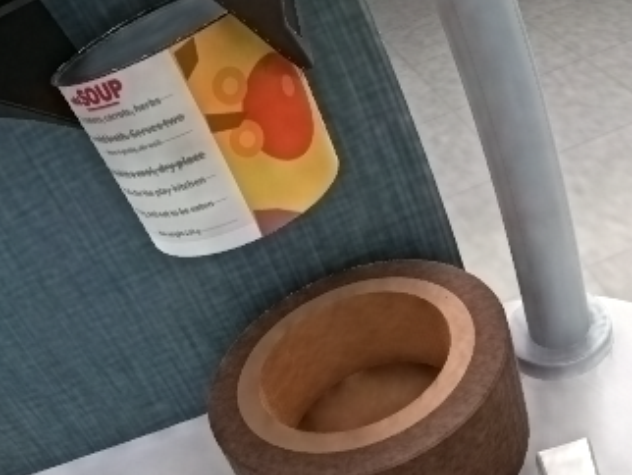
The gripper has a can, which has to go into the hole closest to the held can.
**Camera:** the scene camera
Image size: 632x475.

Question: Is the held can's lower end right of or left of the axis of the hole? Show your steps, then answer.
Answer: Lower end at [243, 195], hole at [352, 356]
Gap along the axis ≈ 64.2 mm
Pushed straight in, it lands at [318, 359]
Its miss has a component of 32.1 px left
Scale that way ≈ 3.05 px/mm
Offset = 32.1 / 3.05 = 10.5 mm
Final answer: Left
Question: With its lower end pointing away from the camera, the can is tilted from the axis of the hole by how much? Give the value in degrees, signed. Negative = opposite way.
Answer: -1
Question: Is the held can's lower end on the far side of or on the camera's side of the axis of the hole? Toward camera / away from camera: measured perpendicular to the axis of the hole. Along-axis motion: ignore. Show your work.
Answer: Lower end at [243, 195], hole at [352, 356]
Gap along the axis ≈ 64.2 mm
Pushed straight in, it lands at [318, 359]
Its miss has a component of 11.2 px away from the camera
Scale that way ≈ 1.88 px/mm
Offset = 11.2 / 1.88 = 6.0 mm
Final answer: Far side
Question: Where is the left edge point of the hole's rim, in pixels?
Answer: [259, 396]
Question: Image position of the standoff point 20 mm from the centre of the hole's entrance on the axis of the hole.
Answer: [333, 308]
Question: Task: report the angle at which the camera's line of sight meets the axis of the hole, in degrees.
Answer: 52
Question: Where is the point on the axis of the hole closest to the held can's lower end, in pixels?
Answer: [280, 188]
